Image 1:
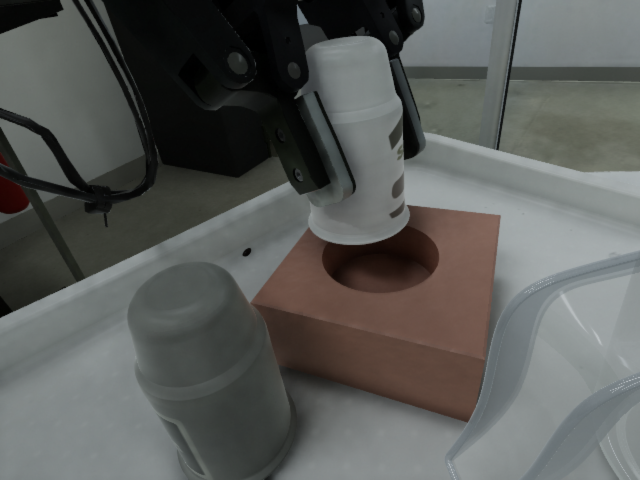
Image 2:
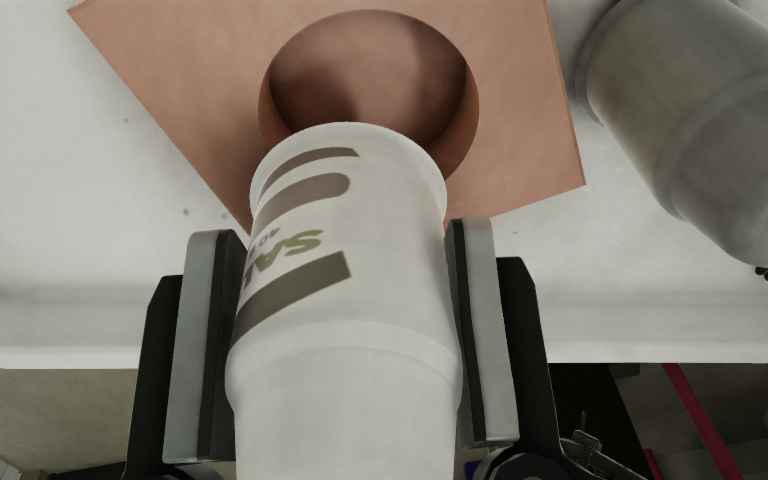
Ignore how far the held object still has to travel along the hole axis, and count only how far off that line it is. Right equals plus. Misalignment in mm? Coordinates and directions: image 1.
-8 mm
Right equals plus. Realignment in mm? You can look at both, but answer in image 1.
8 mm
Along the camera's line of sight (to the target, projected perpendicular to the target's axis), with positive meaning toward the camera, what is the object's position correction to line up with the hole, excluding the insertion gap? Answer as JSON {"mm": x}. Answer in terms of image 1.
{"mm": 14}
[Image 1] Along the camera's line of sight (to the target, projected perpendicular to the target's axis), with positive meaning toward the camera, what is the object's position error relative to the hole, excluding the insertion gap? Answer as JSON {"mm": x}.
{"mm": -14}
